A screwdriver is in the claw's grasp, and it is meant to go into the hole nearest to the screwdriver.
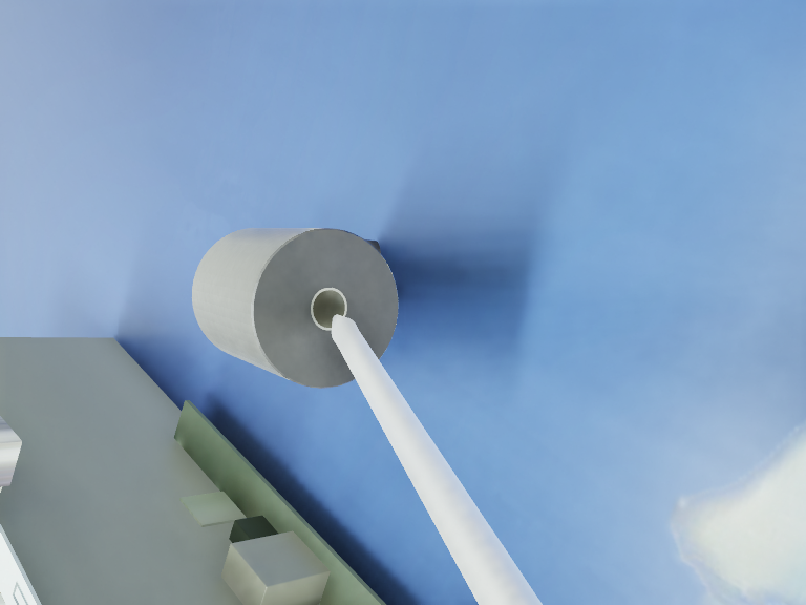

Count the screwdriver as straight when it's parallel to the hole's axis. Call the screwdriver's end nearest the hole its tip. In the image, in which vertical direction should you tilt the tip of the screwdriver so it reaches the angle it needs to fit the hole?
Down

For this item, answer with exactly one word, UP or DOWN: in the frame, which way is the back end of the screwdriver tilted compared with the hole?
DOWN

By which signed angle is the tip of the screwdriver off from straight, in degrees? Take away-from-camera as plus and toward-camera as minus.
+14°

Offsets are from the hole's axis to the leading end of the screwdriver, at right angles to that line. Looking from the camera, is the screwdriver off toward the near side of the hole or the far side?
Far side

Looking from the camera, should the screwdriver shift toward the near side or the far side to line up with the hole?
Near side

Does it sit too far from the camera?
Yes.

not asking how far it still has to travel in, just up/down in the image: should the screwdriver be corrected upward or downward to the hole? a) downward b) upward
b

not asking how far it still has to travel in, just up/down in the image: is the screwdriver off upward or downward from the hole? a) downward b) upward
a

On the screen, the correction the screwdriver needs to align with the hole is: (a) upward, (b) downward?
(a) upward
